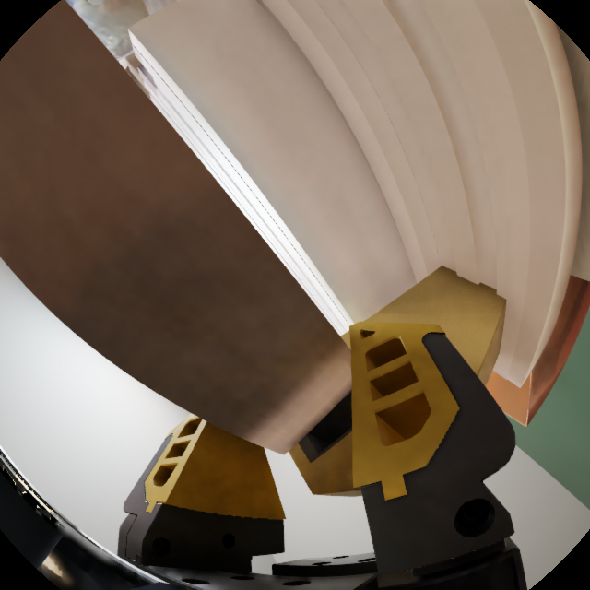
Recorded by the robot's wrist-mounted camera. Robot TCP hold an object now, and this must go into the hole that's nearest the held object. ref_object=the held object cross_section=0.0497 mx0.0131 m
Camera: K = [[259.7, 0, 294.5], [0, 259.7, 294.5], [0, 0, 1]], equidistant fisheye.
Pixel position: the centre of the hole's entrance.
(353, 407)
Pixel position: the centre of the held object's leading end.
(317, 406)
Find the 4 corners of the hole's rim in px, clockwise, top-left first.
(304, 431), (384, 360), (405, 377), (318, 453)
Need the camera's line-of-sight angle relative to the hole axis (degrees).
29°
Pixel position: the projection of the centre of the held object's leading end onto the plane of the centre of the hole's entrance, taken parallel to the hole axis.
(330, 415)
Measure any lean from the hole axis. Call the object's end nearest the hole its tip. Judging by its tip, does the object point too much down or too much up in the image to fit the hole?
down
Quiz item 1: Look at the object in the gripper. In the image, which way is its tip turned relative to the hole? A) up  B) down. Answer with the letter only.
B
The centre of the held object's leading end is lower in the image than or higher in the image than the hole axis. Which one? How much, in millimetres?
Lower, 1.1 mm
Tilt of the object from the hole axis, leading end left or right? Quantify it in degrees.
Right, 1°
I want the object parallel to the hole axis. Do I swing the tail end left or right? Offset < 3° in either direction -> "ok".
ok
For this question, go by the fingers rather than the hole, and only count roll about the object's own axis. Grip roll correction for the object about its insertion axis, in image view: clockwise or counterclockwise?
clockwise
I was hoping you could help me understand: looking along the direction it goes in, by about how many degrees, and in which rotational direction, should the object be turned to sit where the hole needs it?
6° clockwise
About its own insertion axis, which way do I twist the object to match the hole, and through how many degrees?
Clockwise, through 6 degrees.
